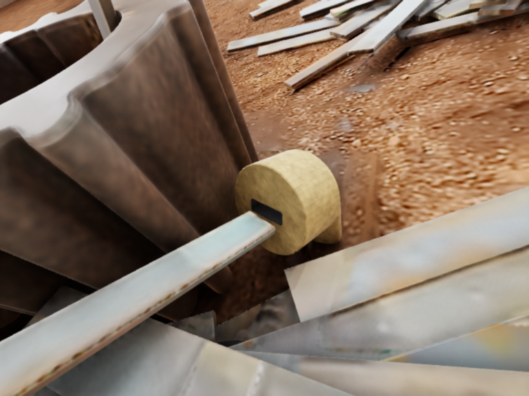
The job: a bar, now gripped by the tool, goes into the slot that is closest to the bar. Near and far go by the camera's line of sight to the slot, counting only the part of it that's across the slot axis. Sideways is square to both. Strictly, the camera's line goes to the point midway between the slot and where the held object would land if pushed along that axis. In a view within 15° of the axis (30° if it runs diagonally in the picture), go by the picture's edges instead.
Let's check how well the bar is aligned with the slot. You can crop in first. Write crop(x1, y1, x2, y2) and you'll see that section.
crop(140, 130, 330, 320)
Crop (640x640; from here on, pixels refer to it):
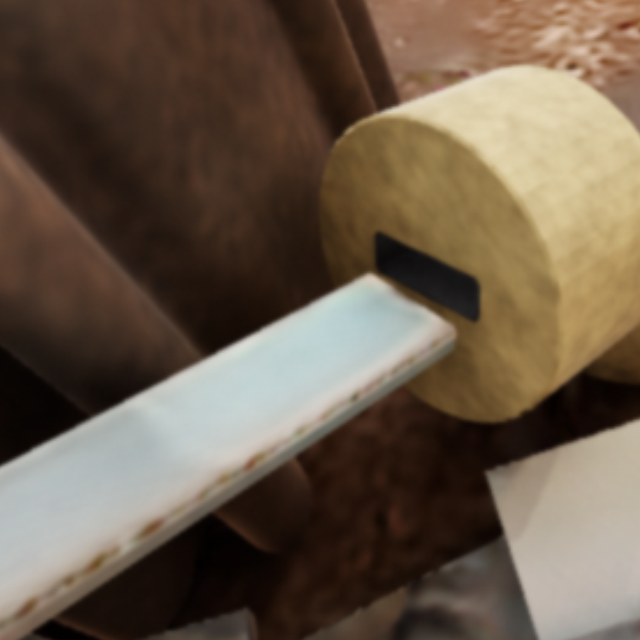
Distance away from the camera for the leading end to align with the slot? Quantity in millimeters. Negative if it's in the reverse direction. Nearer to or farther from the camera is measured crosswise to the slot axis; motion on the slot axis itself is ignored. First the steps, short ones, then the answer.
Leading end at (409, 310), slot at (424, 275)
Gap along the axis ≈ 9.2 mm
Pushed straight in, it lands at (447, 288)
Its miss has a component of 13.6 px closer to the camera
Scale that way ≈ 3.64 px/mm
Offset = 13.6 / 3.64 = 3.7 mm
=> 3.7
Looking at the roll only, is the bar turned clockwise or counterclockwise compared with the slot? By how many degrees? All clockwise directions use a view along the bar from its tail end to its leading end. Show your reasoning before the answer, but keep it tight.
Across its leading end, its midline runs from (366, 283) to (455, 340)
Matched to the slot, that would run from (366, 288) to (455, 335)
So it's rolled about 7° clockwise
=> 7 degrees clockwise
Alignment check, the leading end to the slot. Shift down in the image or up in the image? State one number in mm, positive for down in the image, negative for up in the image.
-3.8
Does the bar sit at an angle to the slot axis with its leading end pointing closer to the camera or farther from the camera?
farther
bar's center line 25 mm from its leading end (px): (288, 382)
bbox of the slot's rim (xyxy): [378, 232, 475, 320]
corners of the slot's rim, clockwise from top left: (378, 232), (475, 279), (474, 320), (379, 271)
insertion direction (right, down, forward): [0.69, -0.35, 0.63]
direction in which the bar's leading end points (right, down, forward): [0.68, -0.34, 0.65]
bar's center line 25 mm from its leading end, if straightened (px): (286, 383)
